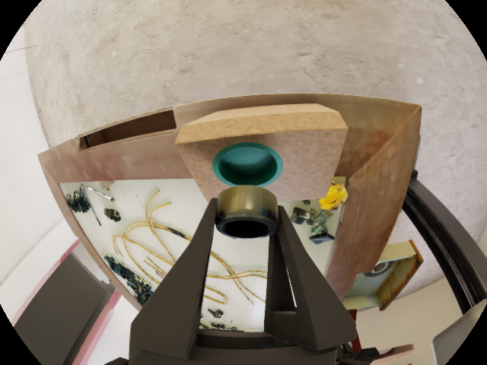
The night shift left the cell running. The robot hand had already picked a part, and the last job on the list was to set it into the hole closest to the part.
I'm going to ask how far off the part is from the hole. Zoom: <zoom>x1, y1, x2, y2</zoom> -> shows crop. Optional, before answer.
<zoom>190, 130, 340, 280</zoom>
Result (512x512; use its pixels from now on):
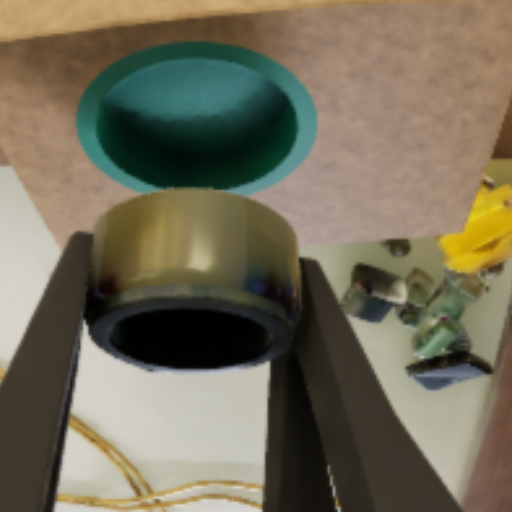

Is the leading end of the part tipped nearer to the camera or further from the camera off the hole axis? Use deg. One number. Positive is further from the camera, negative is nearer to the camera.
-0.4

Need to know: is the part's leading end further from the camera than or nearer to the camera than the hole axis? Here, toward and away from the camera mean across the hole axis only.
Further

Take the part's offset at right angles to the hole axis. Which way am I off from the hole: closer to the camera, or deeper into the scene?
Deeper into the scene.
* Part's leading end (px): (193, 244)
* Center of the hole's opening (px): (196, 133)
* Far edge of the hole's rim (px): (195, 192)
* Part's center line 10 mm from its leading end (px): (192, 297)
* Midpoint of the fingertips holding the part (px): (192, 260)
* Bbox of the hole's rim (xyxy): [95, 58, 298, 192]
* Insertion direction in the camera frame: [0.02, -0.80, 0.60]
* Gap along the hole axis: 20.3 mm
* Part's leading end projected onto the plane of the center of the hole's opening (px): (195, 152)
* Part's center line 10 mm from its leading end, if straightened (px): (193, 297)
